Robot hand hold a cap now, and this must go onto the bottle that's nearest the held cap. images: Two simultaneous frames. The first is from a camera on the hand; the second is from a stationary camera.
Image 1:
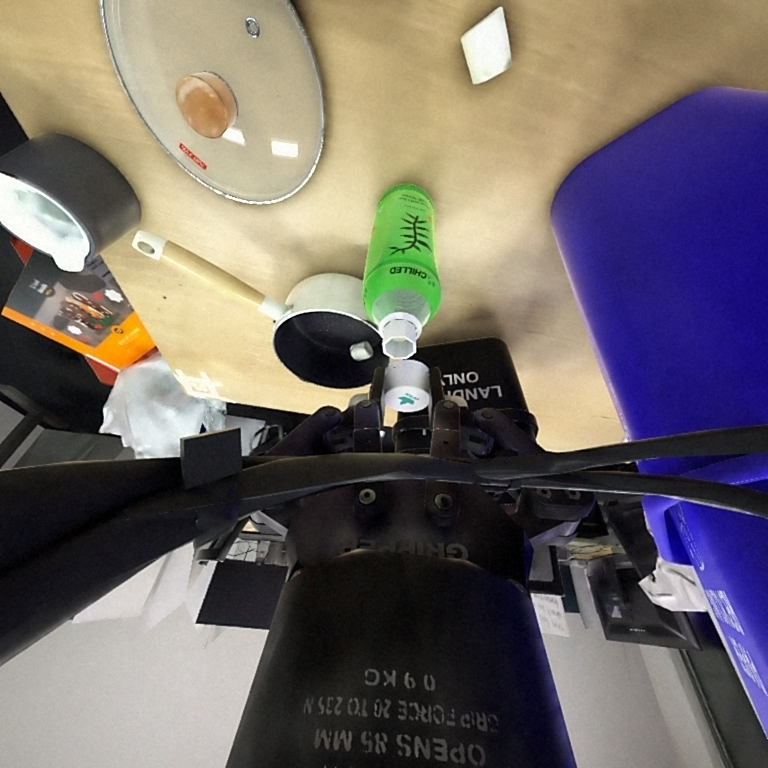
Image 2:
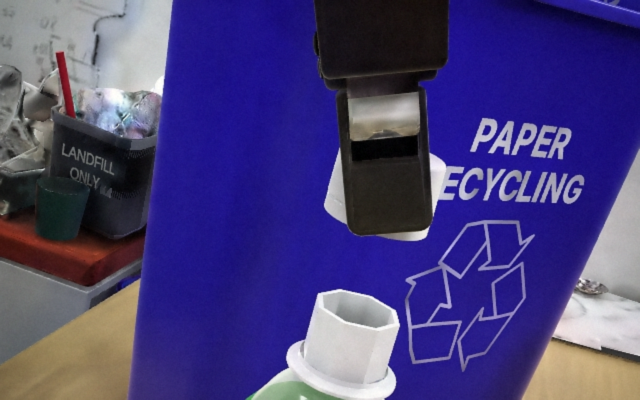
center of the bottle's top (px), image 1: x=399, y=348
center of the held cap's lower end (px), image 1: x=407, y=374
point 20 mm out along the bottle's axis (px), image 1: x=398, y=369
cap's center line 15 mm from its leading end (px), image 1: x=407, y=392
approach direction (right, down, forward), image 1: [0.06, -0.81, 0.59]
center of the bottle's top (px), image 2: x=358, y=309
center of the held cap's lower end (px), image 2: x=375, y=219
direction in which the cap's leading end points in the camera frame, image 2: [-0.25, 0.93, 0.27]
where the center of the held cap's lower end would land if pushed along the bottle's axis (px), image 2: x=352, y=299
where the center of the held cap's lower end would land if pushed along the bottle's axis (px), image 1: x=407, y=346
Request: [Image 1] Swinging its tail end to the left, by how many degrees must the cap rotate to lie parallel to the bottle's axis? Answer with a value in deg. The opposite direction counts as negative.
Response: 0
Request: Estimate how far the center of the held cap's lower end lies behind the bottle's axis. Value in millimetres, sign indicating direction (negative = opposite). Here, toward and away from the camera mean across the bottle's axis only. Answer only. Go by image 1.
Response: -1.8
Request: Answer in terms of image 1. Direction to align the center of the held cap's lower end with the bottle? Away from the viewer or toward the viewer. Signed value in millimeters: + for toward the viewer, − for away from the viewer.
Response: -1.8
